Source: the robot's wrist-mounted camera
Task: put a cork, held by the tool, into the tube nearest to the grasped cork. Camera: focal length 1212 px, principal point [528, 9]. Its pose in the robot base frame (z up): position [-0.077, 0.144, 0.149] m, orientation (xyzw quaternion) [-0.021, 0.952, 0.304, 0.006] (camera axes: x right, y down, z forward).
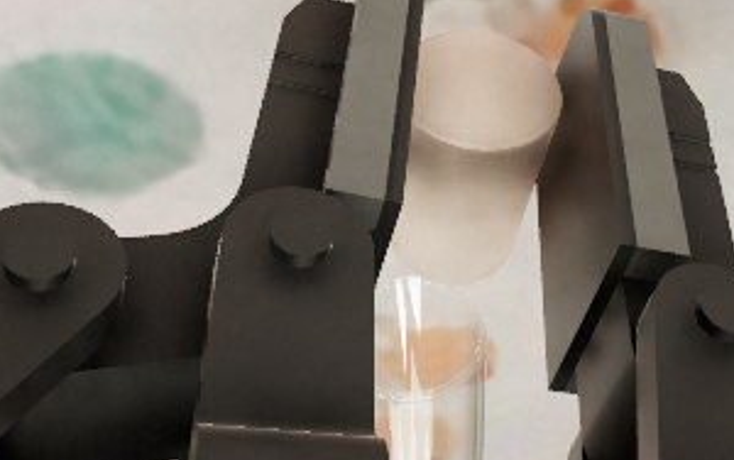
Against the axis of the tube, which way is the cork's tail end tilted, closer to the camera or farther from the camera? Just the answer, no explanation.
closer
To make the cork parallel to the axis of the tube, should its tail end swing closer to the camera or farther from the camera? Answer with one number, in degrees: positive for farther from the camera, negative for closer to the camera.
6
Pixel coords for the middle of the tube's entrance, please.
[410, 332]
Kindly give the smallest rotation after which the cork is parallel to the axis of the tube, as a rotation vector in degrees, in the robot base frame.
[5, 0, 7]
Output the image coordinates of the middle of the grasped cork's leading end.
[450, 235]
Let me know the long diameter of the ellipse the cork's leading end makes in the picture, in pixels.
127
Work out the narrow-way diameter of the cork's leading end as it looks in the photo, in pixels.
101
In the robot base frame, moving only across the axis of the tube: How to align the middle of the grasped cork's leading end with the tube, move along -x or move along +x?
+x
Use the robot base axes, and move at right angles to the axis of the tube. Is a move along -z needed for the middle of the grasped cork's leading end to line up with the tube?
no
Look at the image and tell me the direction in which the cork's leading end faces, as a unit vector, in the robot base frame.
[0.13, 0.99, -0.10]
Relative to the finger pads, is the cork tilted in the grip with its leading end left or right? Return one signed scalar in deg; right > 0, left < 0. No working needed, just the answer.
7
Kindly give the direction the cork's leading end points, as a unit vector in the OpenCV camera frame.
[-0.16, 0.74, 0.65]
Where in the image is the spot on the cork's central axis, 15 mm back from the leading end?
[465, 156]
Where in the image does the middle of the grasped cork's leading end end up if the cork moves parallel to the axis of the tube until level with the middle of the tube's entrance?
[450, 287]
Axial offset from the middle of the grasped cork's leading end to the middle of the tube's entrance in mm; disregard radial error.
9.6 mm
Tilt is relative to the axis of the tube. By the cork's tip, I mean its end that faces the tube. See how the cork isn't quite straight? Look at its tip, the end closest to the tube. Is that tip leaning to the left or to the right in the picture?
Left
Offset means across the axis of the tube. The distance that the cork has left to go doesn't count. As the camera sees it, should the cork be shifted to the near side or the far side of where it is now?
the near side
